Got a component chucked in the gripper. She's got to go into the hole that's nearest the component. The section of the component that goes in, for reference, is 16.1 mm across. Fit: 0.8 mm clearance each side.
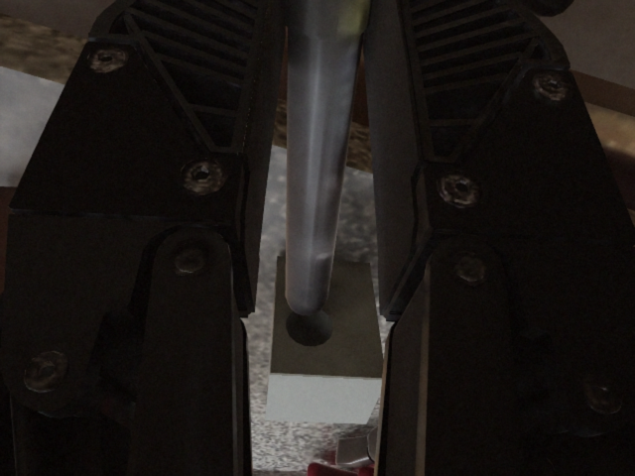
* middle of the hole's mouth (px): (309, 325)
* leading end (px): (306, 300)
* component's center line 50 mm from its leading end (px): (313, 196)
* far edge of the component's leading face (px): (309, 285)
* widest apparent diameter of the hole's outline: 48 px
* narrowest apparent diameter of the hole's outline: 39 px
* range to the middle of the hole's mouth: 17.0 cm
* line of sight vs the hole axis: 36 deg
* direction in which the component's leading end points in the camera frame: [-0.06, 0.71, 0.70]
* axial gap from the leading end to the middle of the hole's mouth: 7 mm
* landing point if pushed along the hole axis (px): (304, 311)
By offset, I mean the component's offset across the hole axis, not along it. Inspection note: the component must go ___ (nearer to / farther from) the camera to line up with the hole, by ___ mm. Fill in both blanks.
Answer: Nearer to, 6 mm
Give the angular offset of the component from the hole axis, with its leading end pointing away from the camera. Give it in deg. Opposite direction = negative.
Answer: +1
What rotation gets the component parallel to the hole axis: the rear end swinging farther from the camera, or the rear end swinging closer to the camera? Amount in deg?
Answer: farther, 1 deg
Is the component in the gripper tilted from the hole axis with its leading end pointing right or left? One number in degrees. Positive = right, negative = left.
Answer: +4
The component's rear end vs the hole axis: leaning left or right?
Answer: left
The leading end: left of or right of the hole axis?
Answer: left
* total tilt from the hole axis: 4 deg
